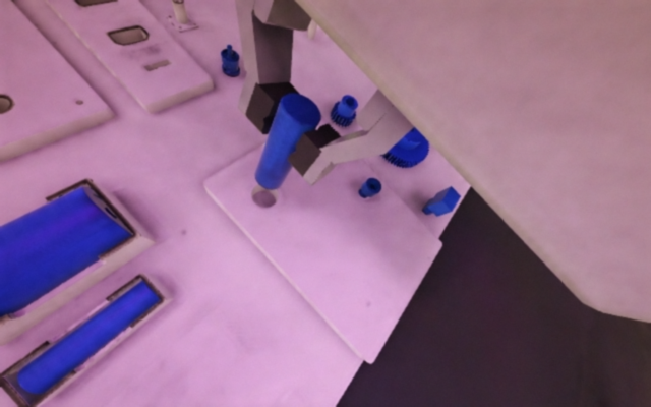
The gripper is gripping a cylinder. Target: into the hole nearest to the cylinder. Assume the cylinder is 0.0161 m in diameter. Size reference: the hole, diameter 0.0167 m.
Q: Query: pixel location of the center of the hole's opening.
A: (265, 195)

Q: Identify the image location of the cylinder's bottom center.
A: (269, 177)

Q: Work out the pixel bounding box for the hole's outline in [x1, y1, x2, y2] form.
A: [251, 183, 278, 207]

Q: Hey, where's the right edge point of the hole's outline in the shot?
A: (278, 197)

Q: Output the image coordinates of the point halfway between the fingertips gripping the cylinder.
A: (284, 146)

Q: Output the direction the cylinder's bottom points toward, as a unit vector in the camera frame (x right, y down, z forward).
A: [-0.45, 0.42, 0.79]

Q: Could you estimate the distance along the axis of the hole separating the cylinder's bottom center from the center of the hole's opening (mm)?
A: 26.0

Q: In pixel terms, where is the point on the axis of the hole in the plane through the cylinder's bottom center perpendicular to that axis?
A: (268, 177)

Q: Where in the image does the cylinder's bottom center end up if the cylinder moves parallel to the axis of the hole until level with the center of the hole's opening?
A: (265, 194)

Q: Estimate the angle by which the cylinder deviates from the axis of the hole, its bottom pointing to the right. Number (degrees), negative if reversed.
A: -7.2

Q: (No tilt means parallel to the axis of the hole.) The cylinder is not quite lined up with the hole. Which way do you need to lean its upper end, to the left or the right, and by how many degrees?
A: To the left, 7.2°

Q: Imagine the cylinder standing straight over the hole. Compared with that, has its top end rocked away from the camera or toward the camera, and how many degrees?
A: Away from the camera, 8.0 degrees.
